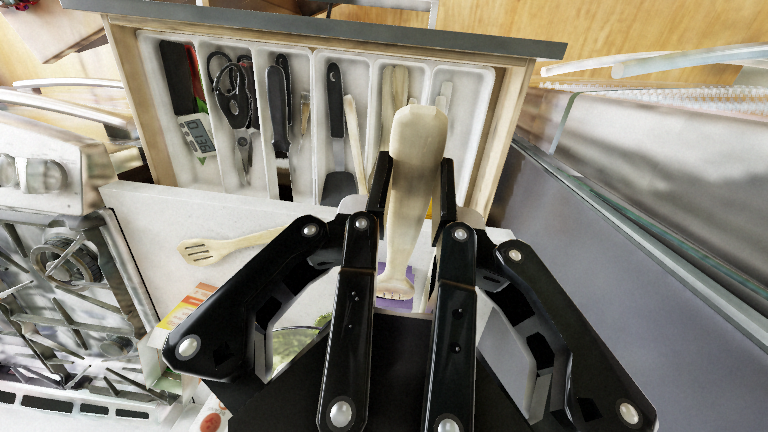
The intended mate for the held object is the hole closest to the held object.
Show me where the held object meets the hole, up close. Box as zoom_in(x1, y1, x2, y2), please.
zoom_in(340, 230, 440, 330)
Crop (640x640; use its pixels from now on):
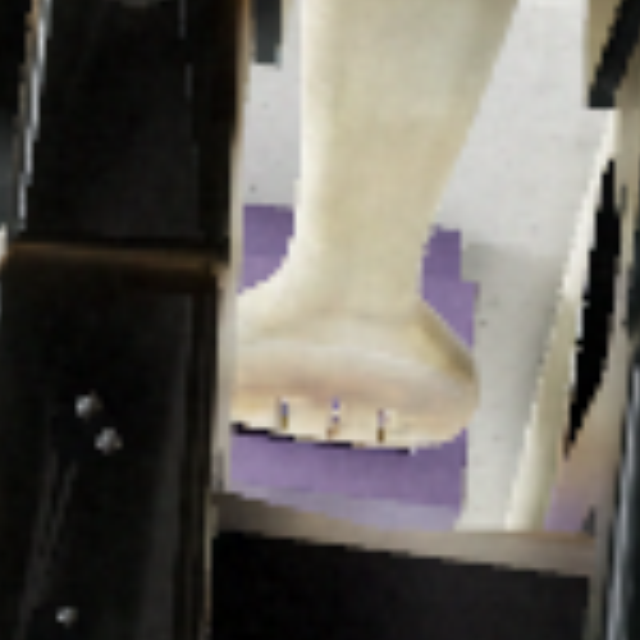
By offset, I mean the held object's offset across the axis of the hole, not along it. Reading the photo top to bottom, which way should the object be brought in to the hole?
Toward the top
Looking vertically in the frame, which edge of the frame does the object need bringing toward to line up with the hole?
The top edge
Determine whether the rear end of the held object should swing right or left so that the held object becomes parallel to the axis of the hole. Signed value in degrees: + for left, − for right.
-1
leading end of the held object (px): (331, 433)
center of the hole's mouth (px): (305, 424)
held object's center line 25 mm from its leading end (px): (337, 404)
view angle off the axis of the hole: 14°
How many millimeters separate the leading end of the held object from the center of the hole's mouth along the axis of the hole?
Hard to tell from nearly end-on: probably 0 to 40 mm. A look from the side would settle it.
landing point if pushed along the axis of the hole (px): (330, 442)
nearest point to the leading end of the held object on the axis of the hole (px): (306, 415)
